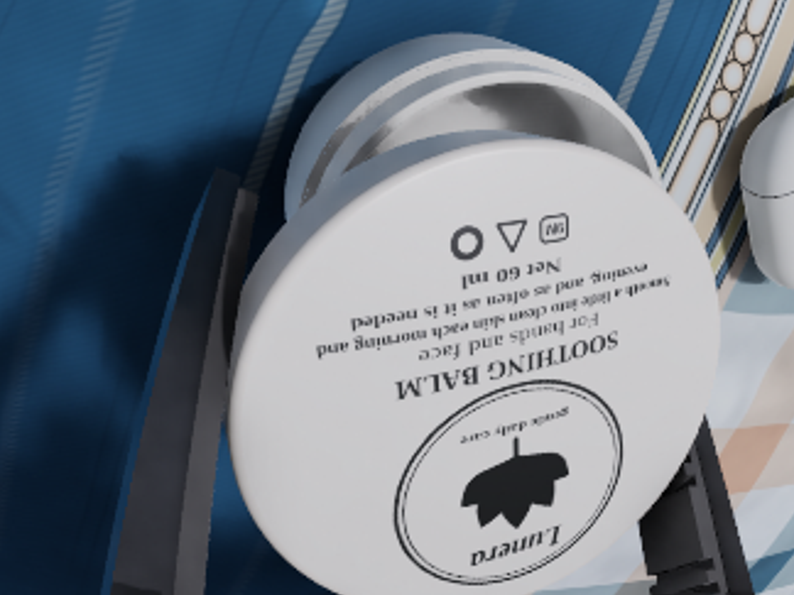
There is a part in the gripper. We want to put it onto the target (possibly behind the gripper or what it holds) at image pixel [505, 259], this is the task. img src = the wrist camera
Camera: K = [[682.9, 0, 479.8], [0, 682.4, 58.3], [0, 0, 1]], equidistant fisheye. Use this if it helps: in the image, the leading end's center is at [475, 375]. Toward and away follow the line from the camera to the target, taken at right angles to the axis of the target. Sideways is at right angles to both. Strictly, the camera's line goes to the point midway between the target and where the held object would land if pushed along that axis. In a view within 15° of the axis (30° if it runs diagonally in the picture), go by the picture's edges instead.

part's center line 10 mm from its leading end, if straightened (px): [502, 417]

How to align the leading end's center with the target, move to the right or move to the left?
right

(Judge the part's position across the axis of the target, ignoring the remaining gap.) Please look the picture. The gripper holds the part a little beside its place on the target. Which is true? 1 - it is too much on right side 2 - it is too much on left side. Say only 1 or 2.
2

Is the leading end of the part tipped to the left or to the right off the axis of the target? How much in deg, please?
left, 9°

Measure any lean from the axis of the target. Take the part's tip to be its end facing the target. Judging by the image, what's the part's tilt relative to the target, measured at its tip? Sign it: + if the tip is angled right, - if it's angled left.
-9°
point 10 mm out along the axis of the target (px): [529, 285]
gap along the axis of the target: 22.1 mm
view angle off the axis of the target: 34°
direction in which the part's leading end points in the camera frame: [-0.41, 0.01, 0.91]
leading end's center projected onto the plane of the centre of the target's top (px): [431, 301]

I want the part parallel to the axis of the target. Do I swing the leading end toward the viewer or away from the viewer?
toward

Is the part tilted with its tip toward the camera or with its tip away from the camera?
It's tilted 6° with its tip away from the camera.
